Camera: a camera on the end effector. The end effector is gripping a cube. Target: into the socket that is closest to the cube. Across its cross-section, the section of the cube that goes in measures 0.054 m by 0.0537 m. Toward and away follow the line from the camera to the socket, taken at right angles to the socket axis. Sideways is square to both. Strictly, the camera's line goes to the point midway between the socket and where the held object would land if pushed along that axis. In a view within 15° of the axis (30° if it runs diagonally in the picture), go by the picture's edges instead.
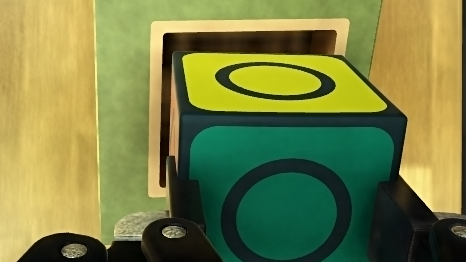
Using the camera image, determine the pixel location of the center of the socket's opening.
(245, 111)
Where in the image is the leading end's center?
(252, 131)
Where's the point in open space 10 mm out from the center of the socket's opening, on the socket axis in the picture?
(253, 125)
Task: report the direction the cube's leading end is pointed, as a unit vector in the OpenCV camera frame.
[-0.06, -0.34, 0.94]
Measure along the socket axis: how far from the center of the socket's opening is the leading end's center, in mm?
8.2 mm
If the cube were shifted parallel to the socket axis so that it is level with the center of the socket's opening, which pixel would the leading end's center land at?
(246, 120)
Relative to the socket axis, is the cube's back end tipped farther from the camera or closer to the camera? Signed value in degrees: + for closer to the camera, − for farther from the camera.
8
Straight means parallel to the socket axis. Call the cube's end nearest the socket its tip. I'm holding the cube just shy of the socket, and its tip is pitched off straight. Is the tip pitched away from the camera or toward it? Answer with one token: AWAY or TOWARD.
AWAY
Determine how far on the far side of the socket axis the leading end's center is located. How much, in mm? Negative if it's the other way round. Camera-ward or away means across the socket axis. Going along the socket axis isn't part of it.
3.1
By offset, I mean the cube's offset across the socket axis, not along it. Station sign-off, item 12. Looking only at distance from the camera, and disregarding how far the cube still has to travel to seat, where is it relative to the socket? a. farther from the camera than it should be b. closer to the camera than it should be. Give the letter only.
a
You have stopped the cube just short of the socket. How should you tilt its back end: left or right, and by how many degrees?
Right, 3°
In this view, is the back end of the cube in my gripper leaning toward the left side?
Yes
